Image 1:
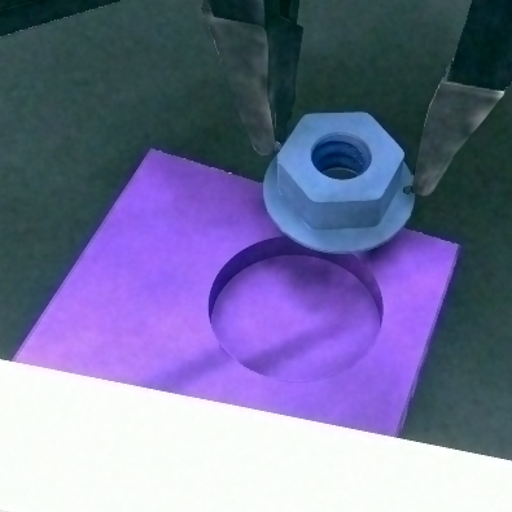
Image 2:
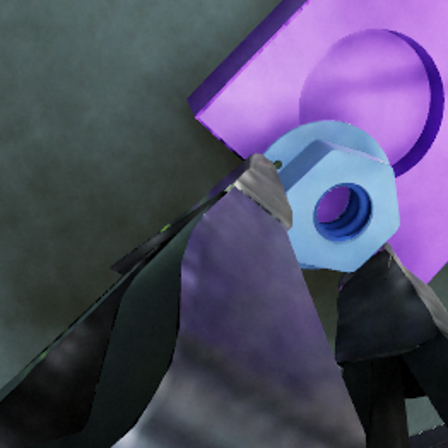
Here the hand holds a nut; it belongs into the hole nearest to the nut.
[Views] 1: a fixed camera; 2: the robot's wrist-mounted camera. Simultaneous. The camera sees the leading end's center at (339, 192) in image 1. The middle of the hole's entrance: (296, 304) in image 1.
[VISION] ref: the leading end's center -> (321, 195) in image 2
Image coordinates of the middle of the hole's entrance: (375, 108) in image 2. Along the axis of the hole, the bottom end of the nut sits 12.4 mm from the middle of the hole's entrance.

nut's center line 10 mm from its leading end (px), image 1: (341, 163)
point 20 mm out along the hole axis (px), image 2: (413, 126)
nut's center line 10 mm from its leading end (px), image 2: (339, 210)
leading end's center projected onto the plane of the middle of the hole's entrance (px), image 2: (304, 178)
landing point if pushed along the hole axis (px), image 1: (336, 227)
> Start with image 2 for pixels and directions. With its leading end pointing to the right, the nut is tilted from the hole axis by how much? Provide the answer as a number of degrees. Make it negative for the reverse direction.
-3
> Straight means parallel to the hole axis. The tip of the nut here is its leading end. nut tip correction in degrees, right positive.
3
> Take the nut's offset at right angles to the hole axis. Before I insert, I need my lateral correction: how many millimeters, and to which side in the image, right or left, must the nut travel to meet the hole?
18 mm, right
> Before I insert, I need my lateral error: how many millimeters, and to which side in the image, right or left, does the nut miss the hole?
18 mm, left
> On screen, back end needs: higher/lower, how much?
Lower, 2°
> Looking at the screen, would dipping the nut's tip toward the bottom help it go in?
No
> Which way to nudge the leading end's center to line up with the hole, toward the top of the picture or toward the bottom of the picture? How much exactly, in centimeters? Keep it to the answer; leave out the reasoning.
up, 1.6 cm
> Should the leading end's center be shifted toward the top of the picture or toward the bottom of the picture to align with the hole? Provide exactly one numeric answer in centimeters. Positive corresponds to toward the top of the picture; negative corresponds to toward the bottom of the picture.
1.6
